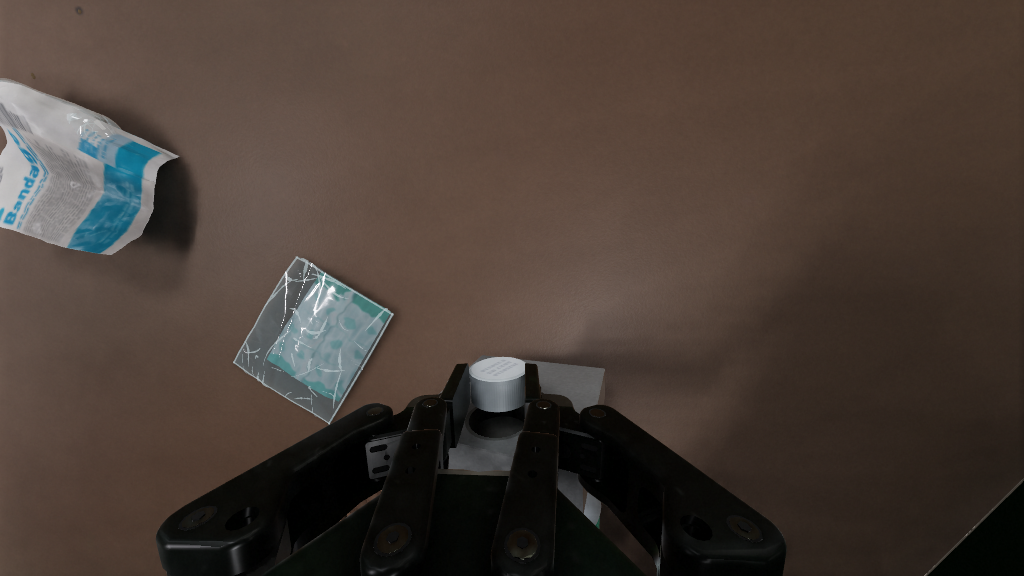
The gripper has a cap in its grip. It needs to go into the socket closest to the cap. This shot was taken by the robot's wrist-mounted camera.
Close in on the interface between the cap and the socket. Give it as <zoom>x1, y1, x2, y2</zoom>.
<zoom>430, 360, 550, 480</zoom>
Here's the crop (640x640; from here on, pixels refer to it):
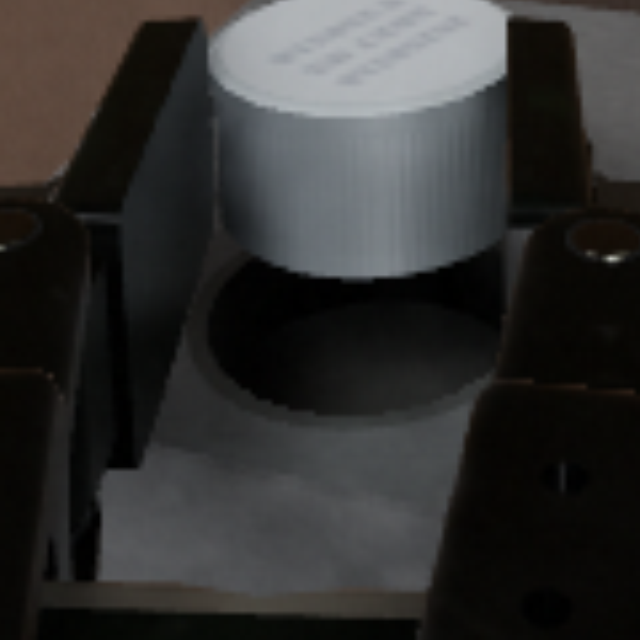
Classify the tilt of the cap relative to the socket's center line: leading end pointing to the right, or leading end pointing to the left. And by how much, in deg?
0.9° left
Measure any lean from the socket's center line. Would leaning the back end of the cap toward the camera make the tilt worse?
No
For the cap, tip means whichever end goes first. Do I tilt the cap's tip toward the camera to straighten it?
No.
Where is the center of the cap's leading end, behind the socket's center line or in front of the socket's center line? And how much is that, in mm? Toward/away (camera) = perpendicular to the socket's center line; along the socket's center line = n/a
3.1 mm behind
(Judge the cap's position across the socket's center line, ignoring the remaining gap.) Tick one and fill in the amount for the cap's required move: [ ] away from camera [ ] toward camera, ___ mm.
Toward camera, 3.1 mm
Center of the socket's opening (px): [367, 308]
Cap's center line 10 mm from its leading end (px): [370, 95]
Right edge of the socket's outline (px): [527, 292]
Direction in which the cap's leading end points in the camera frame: [0.04, 0.99, 0.16]
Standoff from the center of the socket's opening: 10.1 mm
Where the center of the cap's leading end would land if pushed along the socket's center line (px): [382, 288]
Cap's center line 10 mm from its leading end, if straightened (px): [369, 97]
